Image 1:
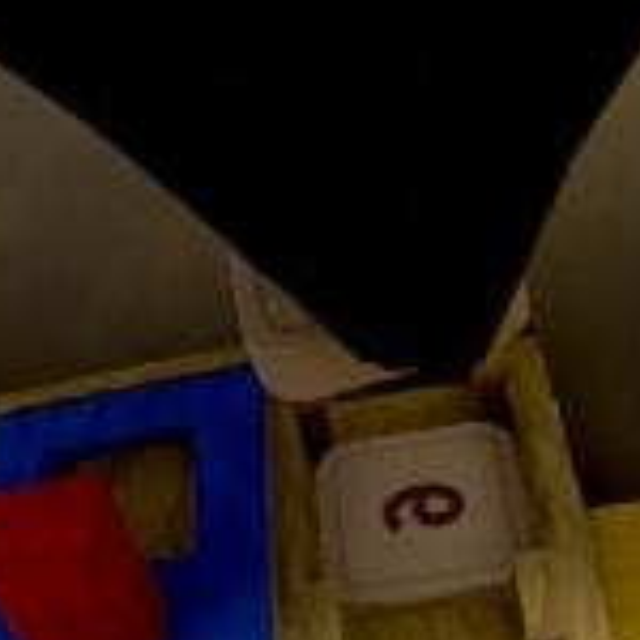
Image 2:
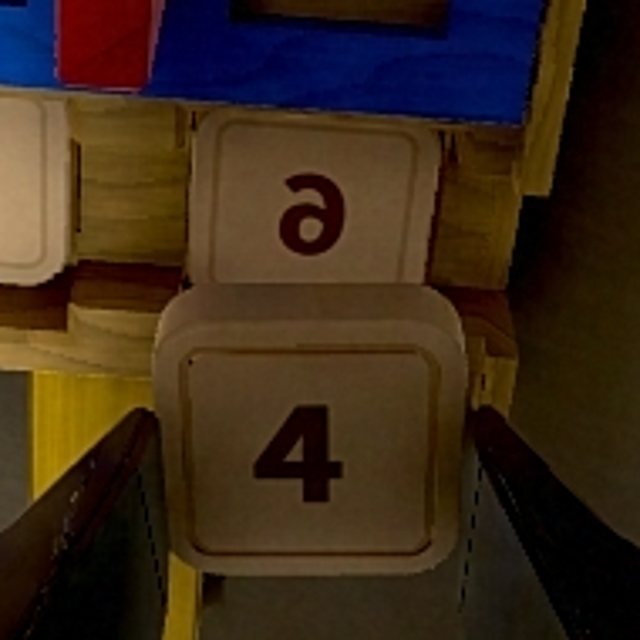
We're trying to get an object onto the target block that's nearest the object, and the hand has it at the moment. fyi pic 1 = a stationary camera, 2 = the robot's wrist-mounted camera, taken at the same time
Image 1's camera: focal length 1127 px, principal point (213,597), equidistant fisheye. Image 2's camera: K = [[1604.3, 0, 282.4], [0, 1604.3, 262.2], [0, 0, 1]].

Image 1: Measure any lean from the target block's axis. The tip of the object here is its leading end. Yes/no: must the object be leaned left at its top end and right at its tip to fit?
no
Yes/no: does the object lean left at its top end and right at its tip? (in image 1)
yes
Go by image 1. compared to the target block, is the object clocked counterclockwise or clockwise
counterclockwise
